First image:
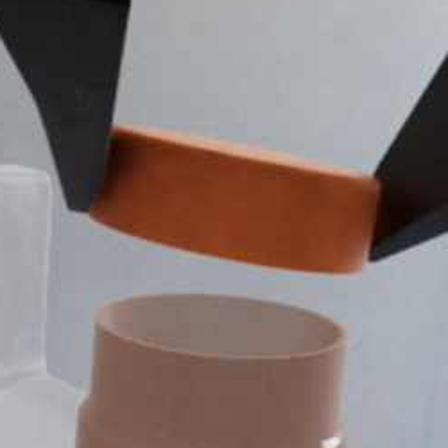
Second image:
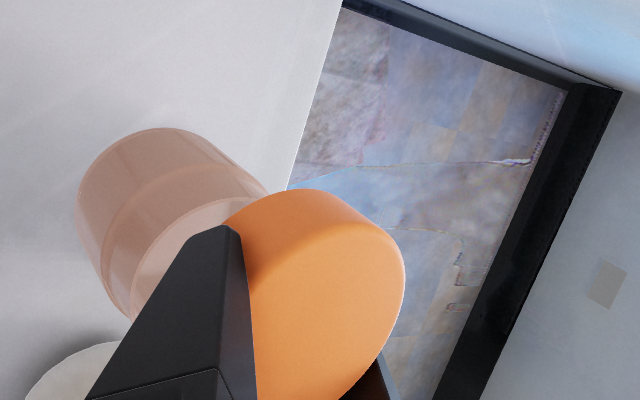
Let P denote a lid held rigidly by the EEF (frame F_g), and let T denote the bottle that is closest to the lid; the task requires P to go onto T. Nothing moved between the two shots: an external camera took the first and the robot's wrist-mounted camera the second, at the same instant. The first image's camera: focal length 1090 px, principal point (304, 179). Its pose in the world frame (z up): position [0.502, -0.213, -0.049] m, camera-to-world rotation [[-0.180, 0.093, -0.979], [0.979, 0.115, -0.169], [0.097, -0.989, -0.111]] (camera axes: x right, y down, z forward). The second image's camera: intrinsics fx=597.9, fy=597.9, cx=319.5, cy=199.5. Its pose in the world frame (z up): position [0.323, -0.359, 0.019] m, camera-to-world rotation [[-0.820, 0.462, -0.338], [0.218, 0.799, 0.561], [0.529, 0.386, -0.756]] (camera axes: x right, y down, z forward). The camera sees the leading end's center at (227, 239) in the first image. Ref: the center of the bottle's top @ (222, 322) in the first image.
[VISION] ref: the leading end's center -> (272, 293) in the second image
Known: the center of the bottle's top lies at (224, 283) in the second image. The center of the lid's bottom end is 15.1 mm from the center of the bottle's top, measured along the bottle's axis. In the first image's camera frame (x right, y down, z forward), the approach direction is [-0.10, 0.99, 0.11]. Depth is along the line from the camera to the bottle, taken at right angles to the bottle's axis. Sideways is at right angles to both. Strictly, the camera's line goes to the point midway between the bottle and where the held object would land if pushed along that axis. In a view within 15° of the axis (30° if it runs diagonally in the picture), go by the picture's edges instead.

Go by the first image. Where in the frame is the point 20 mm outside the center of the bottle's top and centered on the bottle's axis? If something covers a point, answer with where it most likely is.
(231, 220)

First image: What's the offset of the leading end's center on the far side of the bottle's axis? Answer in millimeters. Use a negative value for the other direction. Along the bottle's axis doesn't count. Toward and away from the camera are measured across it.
7.3

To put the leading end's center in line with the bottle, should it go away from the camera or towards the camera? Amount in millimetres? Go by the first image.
7.3 mm towards

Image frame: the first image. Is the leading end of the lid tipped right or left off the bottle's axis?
Left

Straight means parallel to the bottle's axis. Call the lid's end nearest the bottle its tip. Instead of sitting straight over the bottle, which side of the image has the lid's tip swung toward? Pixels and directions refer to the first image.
Left

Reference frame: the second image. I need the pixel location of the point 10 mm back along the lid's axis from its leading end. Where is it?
(296, 316)

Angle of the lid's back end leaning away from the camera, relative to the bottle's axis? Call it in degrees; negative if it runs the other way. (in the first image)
3

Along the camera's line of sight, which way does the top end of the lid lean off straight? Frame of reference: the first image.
Away from the camera

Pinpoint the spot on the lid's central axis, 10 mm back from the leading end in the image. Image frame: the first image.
(237, 190)

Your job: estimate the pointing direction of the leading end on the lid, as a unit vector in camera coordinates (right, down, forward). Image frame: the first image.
[-0.20, 0.98, 0.06]

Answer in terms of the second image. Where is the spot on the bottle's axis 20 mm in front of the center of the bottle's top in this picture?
(259, 326)

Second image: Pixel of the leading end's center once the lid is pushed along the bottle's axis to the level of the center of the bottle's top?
(245, 264)

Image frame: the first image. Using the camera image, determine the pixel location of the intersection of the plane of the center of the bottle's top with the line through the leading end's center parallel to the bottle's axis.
(221, 313)

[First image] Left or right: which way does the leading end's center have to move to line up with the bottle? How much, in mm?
0.5 mm right

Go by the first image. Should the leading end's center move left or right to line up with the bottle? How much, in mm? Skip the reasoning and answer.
0.5 mm right
